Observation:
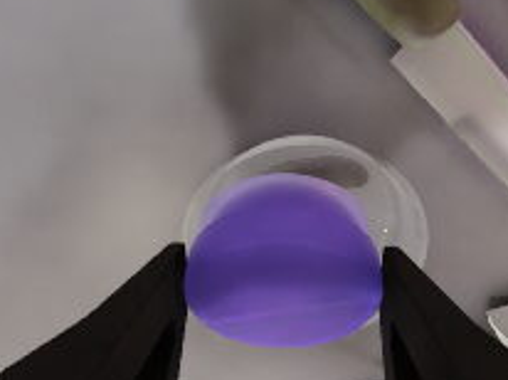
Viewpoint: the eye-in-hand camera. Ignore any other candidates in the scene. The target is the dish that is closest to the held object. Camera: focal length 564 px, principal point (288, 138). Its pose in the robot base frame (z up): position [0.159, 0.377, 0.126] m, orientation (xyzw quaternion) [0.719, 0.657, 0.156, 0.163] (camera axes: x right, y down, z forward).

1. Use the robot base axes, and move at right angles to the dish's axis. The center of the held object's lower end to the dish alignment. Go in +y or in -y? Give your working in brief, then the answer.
Move right ≈ 4.5 mm, along [0.05, 1.00, 0.00]
Move away from the camera ≈ 10.1 mm, along [1.00, -0.05, 0.00]
y: 4.5 × 1.0 + 10.1 × -0.05 = 4.0 mm
Final answer: +y
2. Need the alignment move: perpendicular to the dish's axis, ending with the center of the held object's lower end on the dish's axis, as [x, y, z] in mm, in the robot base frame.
[10.4, 3.9, 0.0]
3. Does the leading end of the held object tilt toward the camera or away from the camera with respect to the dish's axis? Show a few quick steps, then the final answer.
Leading end at (284, 229)
10 mm back along its center line: (283, 267)
If it were straight, that would be at (285, 257)
The difference has a component of 10.9 px away from the camera
At about 3.79 px/mm, that's 10.9 / 3.79 = 2.9 mm
Its back end leans asin(2.9 / 10) = 17° that way, so its leading end points toward the camera
Final answer: Toward
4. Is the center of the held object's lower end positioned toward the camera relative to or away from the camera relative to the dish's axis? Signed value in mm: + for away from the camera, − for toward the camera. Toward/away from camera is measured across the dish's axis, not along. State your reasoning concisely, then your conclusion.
Leading end at (284, 229), dish at (304, 247)
Gap along the axis ≈ 6.5 mm
Pushed straight in, it lands at (284, 213)
Its miss has a component of 34.9 px toward the camera
Scale that way ≈ 3.44 px/mm
Offset = 34.9 / 3.44 = 10.1 mm
Final answer: -10.1
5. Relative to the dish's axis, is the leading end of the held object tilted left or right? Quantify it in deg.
Right, 2 deg
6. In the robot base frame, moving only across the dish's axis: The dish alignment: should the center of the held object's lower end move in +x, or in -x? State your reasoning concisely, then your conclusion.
Move right ≈ 4.5 mm, along [0.05, 1.00, 0.00]
Move away from the camera ≈ 10.1 mm, along [1.00, -0.05, 0.00]
x: 4.5 × 0.05 + 10.1 × 1.0 = 10.3 mm
Final answer: +x
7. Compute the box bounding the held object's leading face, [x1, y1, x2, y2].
[201, 173, 367, 276]
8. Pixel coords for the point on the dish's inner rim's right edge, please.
(421, 243)
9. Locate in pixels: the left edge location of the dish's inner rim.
(188, 251)
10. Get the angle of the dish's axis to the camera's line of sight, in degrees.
37 deg
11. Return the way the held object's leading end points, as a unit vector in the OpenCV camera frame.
[0.02, -0.68, 0.73]
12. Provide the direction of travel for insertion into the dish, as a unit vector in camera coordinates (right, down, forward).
[-0.01, -0.44, 0.90]
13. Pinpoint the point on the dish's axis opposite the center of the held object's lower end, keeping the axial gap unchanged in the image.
(305, 265)
